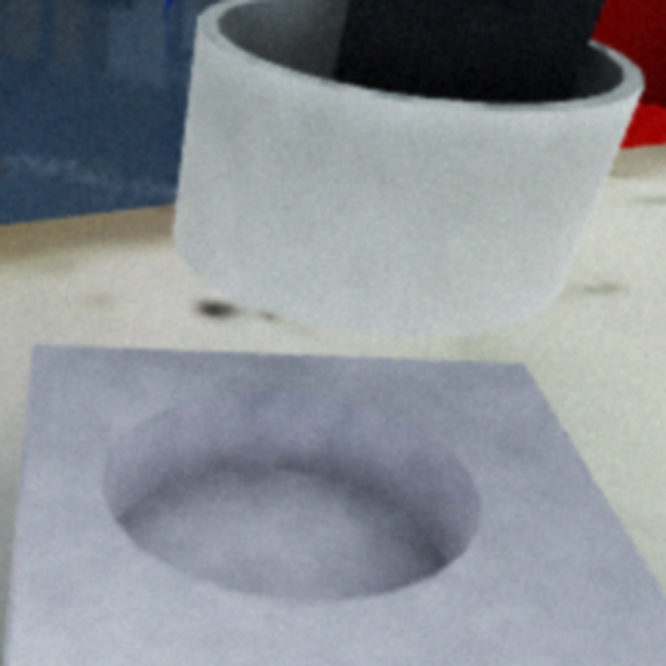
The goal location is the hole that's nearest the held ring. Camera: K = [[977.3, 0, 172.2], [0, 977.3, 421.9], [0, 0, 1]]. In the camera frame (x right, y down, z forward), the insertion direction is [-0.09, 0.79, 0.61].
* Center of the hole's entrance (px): [293, 483]
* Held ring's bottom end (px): [368, 251]
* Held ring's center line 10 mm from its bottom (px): [396, 141]
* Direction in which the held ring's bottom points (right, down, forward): [-0.10, 0.79, 0.61]
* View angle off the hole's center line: 50°
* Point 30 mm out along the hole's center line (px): [358, 182]
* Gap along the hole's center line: 20 mm
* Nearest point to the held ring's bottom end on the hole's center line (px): [334, 293]
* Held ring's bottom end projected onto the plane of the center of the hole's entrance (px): [325, 434]
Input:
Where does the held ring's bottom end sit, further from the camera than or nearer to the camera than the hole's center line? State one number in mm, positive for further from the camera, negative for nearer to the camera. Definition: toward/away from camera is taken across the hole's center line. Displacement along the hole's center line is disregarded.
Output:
8
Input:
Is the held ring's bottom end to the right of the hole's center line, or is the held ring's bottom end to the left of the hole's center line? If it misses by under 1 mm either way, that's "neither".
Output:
Right
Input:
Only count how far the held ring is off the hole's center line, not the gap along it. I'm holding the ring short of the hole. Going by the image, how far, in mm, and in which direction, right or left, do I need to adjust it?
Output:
2 mm, left
